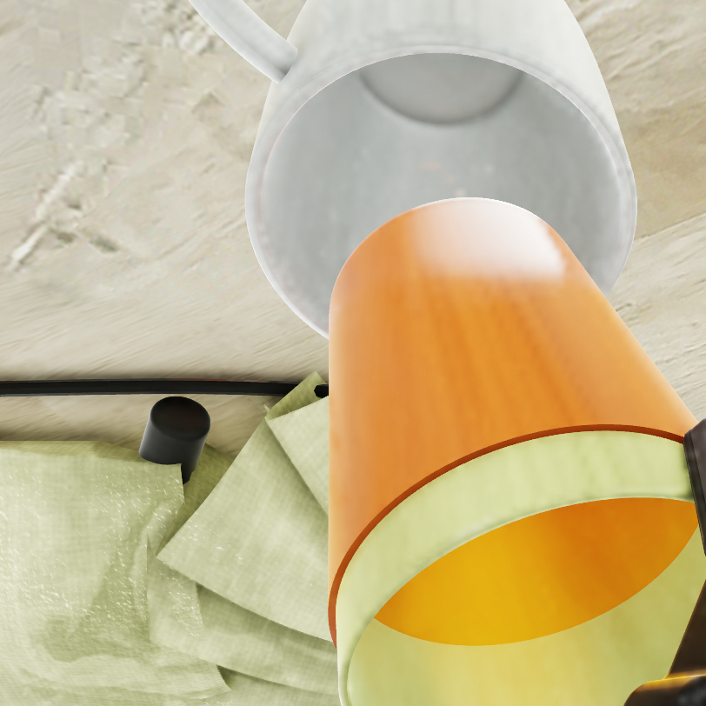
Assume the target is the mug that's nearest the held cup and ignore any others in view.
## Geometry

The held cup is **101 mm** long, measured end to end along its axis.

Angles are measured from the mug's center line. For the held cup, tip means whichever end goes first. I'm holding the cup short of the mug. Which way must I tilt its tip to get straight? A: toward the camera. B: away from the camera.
A
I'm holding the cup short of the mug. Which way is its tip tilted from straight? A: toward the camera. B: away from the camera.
B
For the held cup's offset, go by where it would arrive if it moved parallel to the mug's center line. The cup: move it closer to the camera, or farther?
Closer
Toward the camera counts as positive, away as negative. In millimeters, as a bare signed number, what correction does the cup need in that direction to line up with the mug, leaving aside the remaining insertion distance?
10.0
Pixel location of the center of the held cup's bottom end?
[456, 306]
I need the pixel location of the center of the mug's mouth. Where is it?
[445, 230]
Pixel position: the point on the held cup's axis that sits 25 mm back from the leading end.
[478, 371]
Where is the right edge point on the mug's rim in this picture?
[625, 227]
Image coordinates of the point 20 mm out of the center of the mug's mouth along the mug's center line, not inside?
[447, 280]
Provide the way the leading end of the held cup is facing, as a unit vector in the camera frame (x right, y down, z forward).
[-0.26, -0.68, 0.69]
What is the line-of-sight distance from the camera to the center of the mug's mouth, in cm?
24.8 cm
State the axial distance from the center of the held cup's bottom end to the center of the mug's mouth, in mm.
16.6
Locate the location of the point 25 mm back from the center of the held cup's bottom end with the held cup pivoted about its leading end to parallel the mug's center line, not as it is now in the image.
[459, 377]
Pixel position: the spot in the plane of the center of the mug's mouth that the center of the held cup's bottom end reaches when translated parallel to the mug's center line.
[454, 264]
